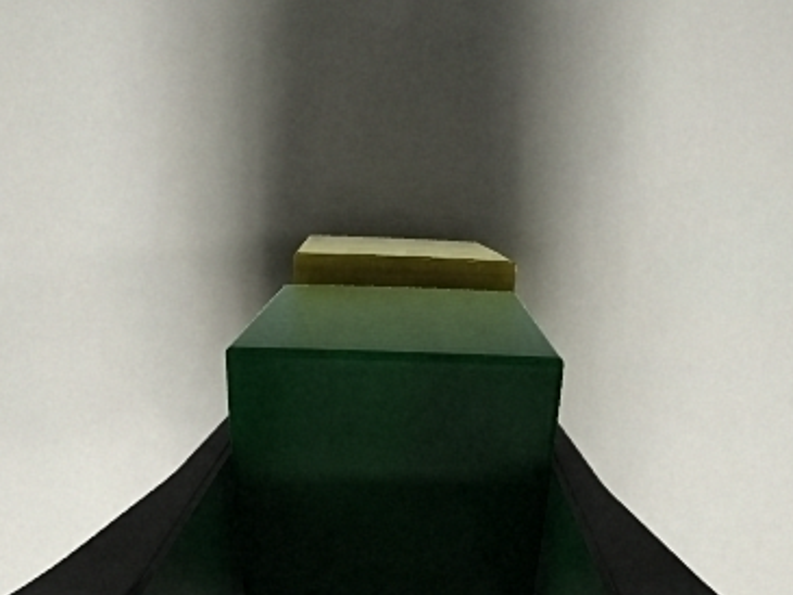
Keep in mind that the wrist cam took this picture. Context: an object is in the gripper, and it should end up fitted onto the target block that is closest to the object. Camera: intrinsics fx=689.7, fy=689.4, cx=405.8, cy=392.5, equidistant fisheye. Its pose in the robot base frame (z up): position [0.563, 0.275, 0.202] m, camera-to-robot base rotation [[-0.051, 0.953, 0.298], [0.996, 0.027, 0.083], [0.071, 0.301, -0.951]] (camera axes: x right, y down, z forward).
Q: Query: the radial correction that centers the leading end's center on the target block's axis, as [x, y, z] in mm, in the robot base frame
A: [-5.8, 1.1, 0.0]

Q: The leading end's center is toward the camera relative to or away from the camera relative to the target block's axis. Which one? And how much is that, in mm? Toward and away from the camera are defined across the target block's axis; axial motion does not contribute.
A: away, 5.4 mm

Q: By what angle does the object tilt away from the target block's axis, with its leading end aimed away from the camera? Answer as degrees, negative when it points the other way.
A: -1

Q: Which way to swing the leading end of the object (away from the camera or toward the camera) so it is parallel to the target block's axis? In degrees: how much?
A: away, 1 degree

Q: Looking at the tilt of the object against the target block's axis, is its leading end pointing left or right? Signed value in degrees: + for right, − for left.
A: 5

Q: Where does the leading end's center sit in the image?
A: (396, 396)

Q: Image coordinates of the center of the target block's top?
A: (401, 365)

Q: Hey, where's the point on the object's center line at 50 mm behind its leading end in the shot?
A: (389, 506)

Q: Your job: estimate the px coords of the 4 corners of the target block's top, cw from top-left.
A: (292, 251), (518, 261), (499, 468), (291, 464)

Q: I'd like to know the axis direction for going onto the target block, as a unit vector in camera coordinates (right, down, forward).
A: [-0.07, -0.30, 0.95]

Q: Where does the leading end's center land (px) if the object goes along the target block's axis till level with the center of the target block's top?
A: (395, 389)

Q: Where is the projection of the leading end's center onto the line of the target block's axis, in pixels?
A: (402, 371)

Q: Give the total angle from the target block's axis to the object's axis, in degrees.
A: 5 degrees
